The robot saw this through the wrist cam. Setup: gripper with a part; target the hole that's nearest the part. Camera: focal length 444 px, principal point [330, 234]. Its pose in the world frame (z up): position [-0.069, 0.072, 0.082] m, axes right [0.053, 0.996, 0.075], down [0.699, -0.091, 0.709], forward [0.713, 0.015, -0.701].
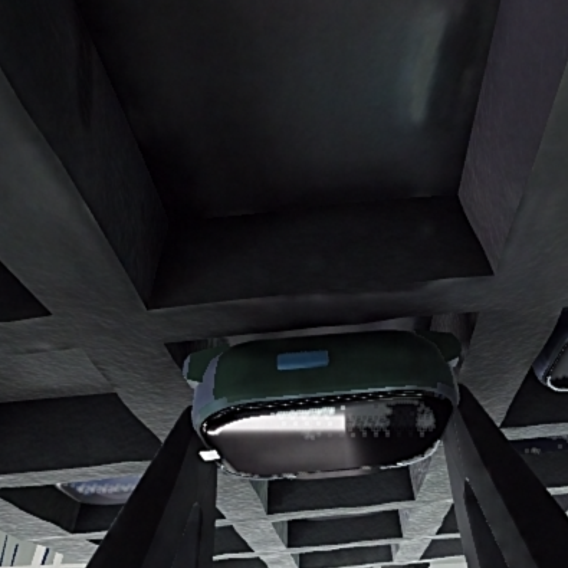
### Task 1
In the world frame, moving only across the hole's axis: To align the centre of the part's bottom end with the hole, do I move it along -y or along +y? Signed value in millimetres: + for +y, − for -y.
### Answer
0.5
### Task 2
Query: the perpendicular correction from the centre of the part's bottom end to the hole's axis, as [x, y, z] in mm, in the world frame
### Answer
[16.0, 0.5, 0.0]
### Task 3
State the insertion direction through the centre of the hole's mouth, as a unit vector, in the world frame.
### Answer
[0.00, 0.00, -1.00]
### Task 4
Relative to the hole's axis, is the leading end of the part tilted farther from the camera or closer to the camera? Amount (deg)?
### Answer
Closer, 1°
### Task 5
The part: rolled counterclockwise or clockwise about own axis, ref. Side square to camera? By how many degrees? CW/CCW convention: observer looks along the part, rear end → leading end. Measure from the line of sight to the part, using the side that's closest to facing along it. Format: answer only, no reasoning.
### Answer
Clockwise, 1°
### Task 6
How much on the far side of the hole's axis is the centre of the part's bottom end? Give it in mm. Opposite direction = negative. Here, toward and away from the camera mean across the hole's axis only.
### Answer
-16.0
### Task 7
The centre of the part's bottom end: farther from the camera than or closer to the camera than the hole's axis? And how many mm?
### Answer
Closer, 16.0 mm
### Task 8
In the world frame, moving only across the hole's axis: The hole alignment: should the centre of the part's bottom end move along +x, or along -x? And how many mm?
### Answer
+x, 16.0 mm
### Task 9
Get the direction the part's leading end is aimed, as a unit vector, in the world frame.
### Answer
[-0.01, -0.01, -1.00]
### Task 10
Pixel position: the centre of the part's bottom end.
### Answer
[323, 369]
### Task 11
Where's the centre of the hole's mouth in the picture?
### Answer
[330, 396]
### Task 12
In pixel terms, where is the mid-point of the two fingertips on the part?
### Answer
[327, 410]
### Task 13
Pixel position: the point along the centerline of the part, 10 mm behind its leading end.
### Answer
[327, 420]
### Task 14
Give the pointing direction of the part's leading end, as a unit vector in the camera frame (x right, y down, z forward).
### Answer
[-0.08, -0.72, 0.69]
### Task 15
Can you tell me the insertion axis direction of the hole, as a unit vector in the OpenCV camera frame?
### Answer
[-0.08, -0.71, 0.70]
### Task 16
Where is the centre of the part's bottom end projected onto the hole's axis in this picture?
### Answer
[330, 403]
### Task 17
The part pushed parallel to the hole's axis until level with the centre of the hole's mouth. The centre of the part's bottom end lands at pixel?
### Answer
[323, 361]
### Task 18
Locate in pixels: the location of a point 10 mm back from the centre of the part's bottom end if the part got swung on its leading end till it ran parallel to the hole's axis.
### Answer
[327, 419]
